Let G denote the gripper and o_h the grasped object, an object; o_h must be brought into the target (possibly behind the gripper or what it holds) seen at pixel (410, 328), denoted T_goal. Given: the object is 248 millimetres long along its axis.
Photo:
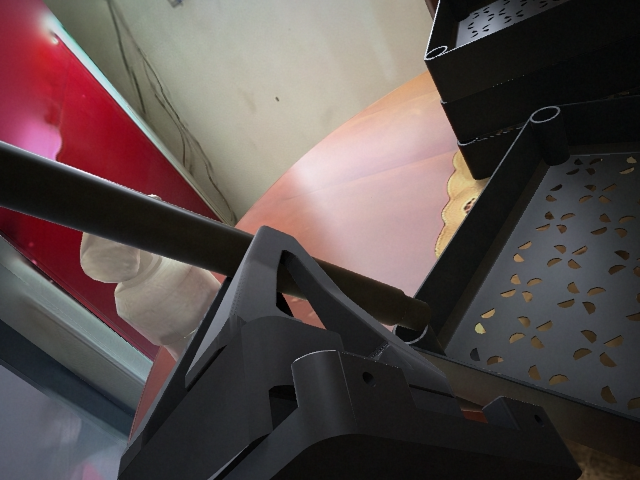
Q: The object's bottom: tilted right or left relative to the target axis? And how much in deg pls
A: 28° right
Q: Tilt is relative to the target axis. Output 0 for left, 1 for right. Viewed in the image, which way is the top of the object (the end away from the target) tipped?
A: 0
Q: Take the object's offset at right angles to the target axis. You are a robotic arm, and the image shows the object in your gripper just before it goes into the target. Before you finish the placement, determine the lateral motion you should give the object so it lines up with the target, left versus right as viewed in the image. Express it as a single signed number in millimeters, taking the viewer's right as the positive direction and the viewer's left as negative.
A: -7.0 mm
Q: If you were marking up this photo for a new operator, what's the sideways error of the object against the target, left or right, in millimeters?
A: Right, 7.0 mm
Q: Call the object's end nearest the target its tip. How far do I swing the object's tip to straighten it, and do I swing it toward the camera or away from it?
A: 8°, toward the camera
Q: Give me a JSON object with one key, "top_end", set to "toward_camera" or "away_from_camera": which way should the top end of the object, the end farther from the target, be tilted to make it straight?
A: {"top_end": "away_from_camera"}
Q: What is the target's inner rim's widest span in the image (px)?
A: 30
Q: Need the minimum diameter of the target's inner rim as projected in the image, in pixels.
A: 22
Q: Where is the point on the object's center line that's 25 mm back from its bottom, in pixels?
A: (380, 302)
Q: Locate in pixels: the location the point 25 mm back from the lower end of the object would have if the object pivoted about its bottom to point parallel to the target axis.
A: (398, 279)
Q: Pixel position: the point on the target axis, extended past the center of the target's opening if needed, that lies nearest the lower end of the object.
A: (406, 324)
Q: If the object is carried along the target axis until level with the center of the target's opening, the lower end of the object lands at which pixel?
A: (423, 321)
